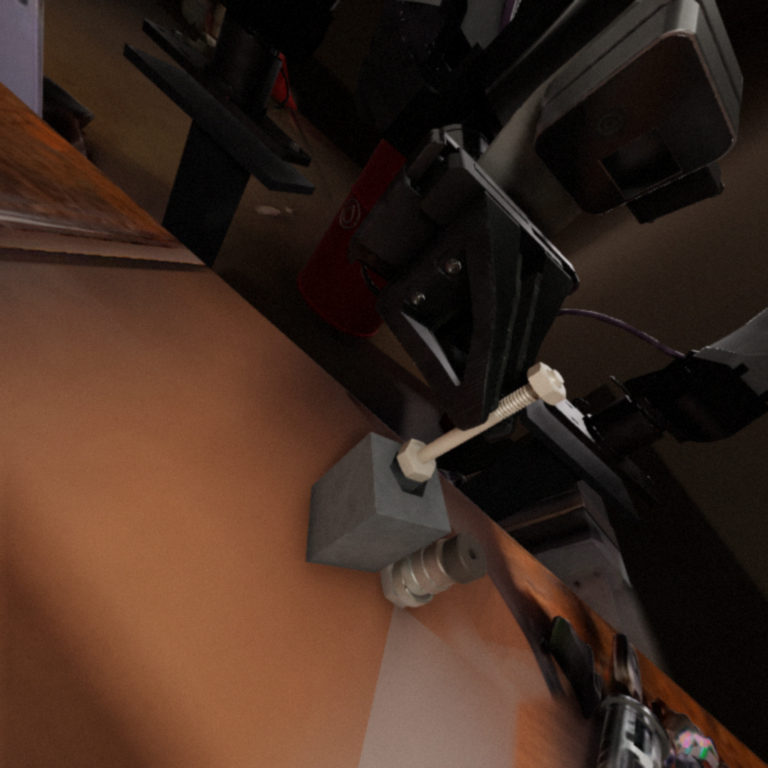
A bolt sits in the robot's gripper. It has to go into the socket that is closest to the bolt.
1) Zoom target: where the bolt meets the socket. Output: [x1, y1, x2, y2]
[370, 350, 550, 530]
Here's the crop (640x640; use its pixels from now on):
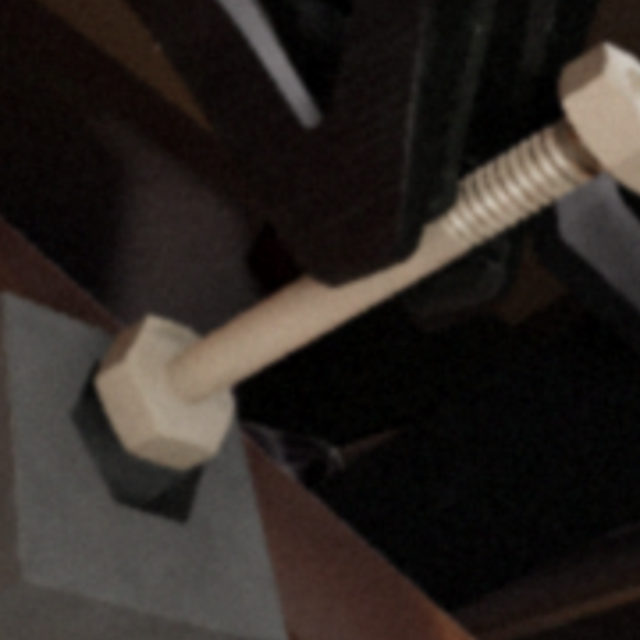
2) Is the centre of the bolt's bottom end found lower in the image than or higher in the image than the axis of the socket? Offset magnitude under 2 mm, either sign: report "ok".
Higher
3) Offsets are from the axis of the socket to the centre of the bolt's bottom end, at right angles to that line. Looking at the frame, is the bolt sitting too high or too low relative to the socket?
Too high
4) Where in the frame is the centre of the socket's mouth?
(139, 439)
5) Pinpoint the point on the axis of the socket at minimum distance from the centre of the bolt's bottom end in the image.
(160, 424)
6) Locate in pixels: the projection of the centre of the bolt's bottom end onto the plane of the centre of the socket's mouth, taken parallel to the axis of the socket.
(127, 417)
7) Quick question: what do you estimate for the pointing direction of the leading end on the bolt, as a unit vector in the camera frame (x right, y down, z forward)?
[-0.60, 0.53, 0.59]
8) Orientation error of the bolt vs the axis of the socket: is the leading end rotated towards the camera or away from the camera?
Away
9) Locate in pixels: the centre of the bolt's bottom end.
(147, 402)
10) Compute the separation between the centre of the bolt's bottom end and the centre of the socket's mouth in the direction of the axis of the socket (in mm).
4
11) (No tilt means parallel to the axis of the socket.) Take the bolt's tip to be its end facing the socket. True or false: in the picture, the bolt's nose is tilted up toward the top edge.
True
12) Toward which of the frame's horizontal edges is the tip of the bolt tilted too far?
Toward the top edge
